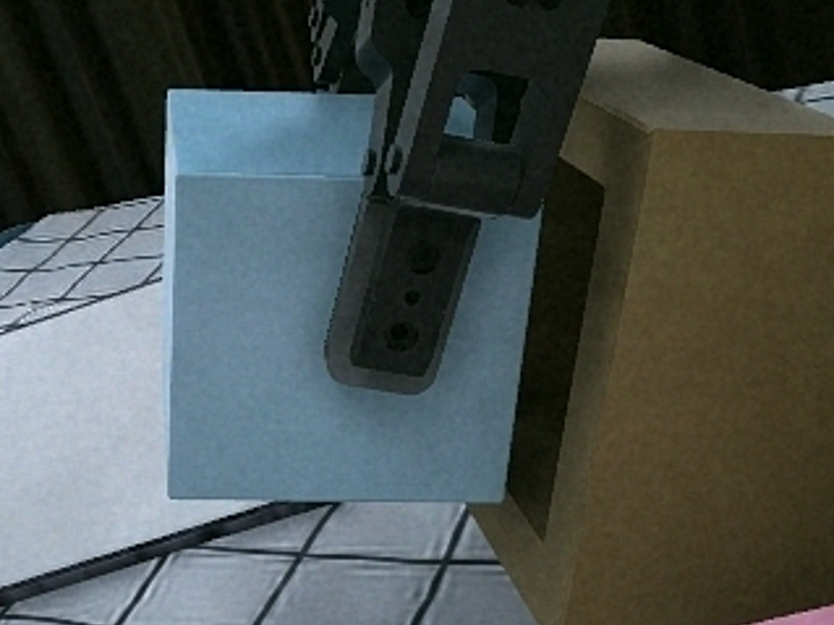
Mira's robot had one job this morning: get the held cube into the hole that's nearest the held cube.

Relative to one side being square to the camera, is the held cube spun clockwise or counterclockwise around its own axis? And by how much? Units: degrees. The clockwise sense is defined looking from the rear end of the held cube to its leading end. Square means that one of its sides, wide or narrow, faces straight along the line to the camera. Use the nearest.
21° clockwise
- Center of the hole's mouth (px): [510, 307]
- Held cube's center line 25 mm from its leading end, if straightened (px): [375, 284]
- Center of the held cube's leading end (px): [485, 287]
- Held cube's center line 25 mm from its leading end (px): [374, 285]
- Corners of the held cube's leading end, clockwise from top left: [466, 94], [552, 180], [506, 506], [436, 365]
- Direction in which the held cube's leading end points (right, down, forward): [1.00, 0.01, 0.05]
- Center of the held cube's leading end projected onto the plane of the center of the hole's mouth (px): [508, 287]
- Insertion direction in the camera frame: [0.99, 0.02, 0.12]

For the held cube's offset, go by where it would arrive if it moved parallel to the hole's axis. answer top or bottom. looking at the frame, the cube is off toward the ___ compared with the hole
top

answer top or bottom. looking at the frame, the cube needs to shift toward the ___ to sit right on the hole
bottom

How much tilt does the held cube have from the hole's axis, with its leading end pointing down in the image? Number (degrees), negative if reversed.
0

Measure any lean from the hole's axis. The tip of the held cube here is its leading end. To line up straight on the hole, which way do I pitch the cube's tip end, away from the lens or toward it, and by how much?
Away from the lens, 4°

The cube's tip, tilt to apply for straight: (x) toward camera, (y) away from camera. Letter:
y
